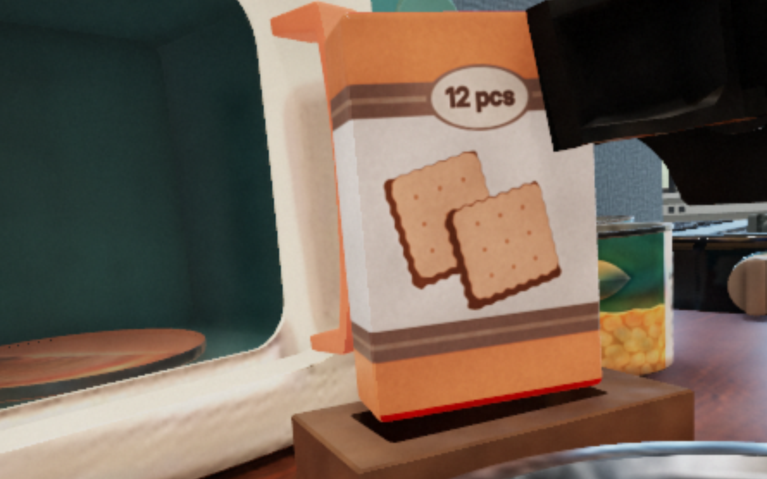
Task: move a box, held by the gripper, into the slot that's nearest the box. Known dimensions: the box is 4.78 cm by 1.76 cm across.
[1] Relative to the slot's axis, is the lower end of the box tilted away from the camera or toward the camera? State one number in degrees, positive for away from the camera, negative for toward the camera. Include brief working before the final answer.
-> If it were straight, the box would be seen about 74° from end-on
It's seen about 73° from end-on
Its top leans 74 - 73 = 1° toward the camera, so its lower end points away from the camera
Answer: +1
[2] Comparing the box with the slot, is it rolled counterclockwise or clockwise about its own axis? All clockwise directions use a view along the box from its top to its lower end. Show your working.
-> Across its lower end, its midline runs from [367, 412] to [581, 376]
Matched to the slot, that would run from [374, 418] to [570, 372]
So it's rolled about 9° clockwise
Answer: clockwise
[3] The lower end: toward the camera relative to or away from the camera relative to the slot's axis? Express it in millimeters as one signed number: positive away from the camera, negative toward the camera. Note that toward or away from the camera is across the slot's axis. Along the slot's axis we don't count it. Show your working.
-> Lower end at [479, 393], slot at [480, 403]
Gap along the axis ≈ 2.8 mm
Pushed straight in, it lands at [480, 406]
Its miss has a component of 3.0 px toward the camera
Scale that way ≈ 1.4 px/mm
Offset = 3.0 / 1.4 = 2.1 mm
Answer: -2.1
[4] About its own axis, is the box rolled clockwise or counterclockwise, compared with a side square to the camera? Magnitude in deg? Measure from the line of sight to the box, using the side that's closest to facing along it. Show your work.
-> Across its lower end, its midline runs from [367, 412] to [581, 376]
Square to the camera, that would run from [365, 399] to [597, 387]
So it's rolled about 22° counterclockwise
Answer: 22 deg counterclockwise
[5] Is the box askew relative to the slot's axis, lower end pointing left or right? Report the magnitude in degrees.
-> 1 deg right
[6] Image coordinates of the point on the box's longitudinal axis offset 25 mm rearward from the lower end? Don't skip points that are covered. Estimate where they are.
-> [471, 273]
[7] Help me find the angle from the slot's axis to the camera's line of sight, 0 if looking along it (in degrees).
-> 73
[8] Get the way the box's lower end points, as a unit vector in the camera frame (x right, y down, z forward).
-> [0.08, 0.98, 0.16]
